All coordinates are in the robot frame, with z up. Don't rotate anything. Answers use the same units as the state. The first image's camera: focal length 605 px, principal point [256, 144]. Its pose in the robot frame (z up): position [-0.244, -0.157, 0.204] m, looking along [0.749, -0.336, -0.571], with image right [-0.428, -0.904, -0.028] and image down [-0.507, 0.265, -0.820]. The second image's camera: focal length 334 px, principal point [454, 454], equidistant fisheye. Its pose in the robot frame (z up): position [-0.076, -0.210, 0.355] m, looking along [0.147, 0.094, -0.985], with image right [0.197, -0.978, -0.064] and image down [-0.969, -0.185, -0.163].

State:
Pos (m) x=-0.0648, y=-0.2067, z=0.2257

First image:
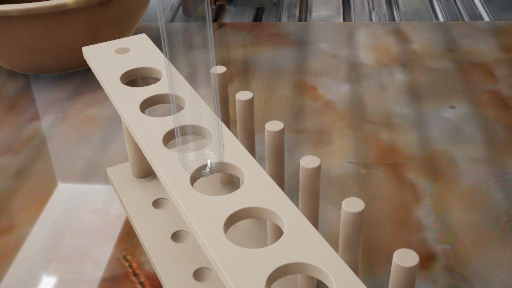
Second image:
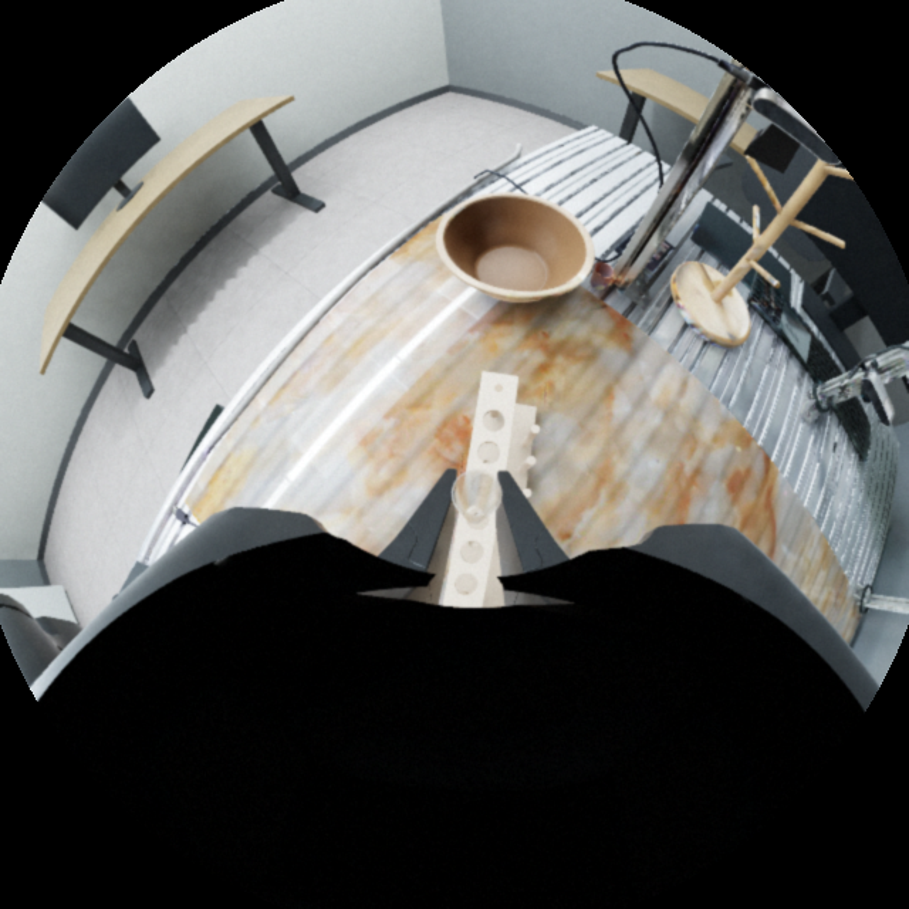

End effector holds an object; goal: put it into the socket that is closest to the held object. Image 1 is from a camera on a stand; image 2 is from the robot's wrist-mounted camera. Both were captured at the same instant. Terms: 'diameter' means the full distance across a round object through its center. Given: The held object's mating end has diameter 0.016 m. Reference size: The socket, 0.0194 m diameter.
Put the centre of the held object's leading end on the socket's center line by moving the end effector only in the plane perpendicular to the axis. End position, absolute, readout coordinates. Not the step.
x=-0.0678, y=-0.2108, z=0.2257

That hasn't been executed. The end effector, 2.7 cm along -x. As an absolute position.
x=-0.0918, y=-0.2067, z=0.2257
